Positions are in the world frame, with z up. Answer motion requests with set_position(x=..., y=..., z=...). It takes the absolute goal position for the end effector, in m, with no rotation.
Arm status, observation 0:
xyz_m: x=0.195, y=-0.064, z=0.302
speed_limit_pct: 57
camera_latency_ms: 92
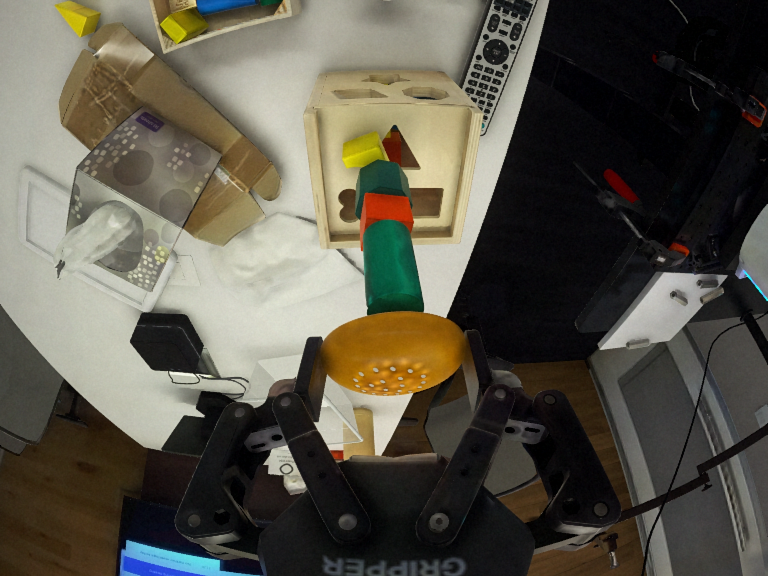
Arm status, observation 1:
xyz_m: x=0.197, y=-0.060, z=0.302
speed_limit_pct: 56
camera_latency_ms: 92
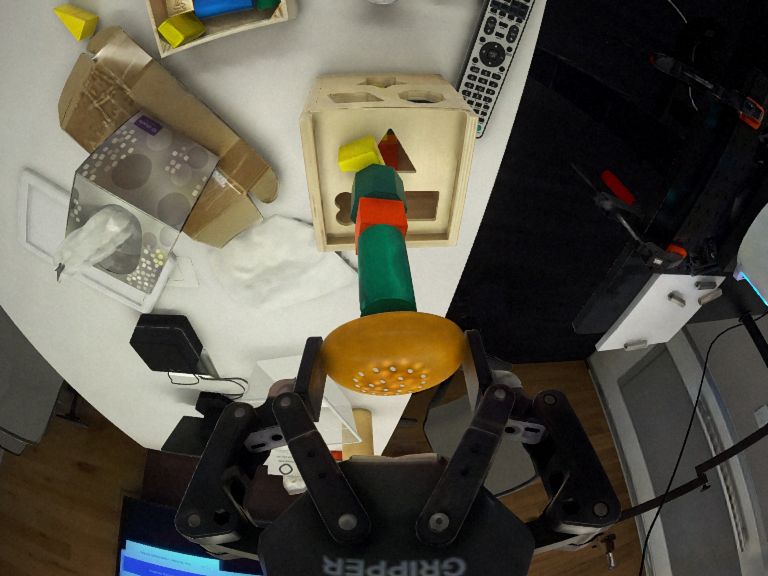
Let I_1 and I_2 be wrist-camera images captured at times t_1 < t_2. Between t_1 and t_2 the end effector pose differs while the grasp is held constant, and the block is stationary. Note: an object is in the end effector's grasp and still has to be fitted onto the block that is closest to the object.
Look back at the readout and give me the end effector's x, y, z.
x=0.197, y=-0.060, z=0.302
